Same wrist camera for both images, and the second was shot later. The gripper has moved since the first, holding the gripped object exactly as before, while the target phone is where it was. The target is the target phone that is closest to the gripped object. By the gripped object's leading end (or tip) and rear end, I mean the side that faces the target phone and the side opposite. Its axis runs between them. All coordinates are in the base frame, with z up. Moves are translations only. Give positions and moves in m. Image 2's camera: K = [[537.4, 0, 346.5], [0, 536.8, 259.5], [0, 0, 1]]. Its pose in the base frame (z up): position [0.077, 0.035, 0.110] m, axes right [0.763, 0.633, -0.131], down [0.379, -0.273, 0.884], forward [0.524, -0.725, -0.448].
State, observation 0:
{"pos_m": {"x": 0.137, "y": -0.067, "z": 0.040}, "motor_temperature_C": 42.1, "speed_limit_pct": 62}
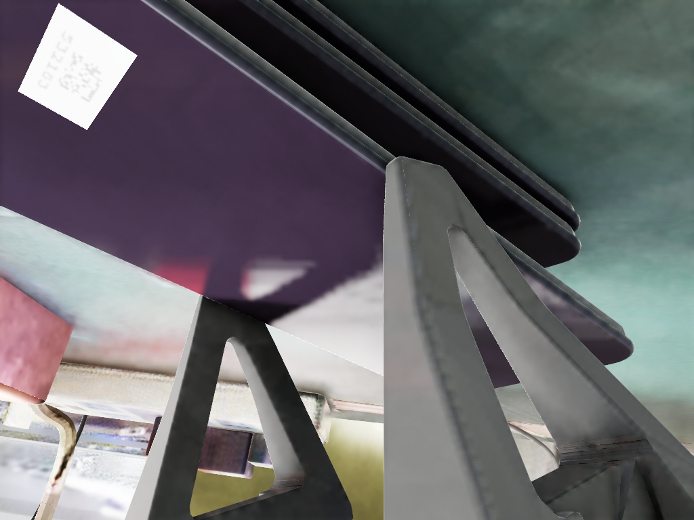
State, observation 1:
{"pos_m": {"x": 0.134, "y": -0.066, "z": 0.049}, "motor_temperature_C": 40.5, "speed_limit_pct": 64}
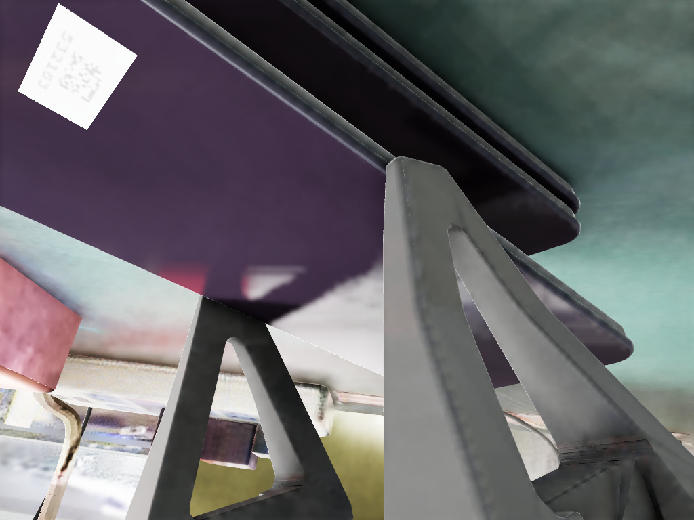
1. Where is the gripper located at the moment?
{"x": 0.134, "y": -0.066, "z": 0.049}
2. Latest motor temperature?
40.5 C
